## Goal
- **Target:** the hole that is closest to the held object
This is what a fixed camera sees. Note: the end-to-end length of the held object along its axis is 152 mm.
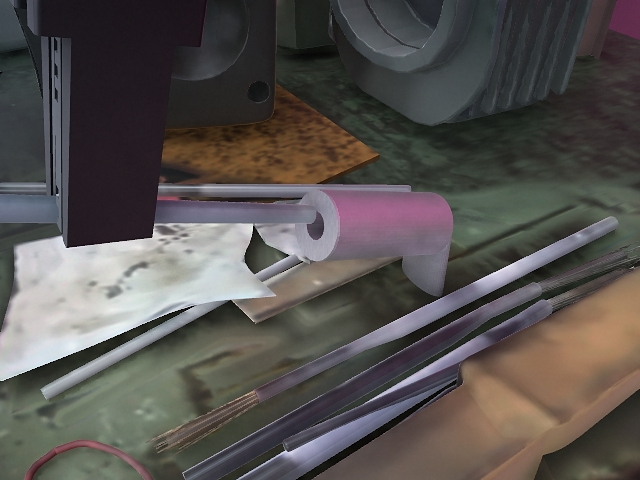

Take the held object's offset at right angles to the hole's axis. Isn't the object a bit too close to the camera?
No
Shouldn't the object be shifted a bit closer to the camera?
Yes
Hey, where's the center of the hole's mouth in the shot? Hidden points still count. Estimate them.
[315, 225]
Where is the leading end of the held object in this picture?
[310, 214]
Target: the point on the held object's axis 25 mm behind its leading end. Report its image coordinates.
[220, 213]
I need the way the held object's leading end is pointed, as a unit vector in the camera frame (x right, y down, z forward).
[0.79, -0.02, 0.61]
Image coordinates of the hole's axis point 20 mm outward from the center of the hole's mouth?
[245, 226]
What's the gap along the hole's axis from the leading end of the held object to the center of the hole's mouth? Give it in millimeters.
0.8 mm
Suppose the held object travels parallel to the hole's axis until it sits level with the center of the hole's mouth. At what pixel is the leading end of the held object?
[313, 214]
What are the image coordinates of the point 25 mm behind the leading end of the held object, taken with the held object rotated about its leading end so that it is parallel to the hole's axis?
[220, 214]
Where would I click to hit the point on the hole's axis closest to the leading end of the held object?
[312, 225]
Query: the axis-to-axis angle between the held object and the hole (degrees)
1°
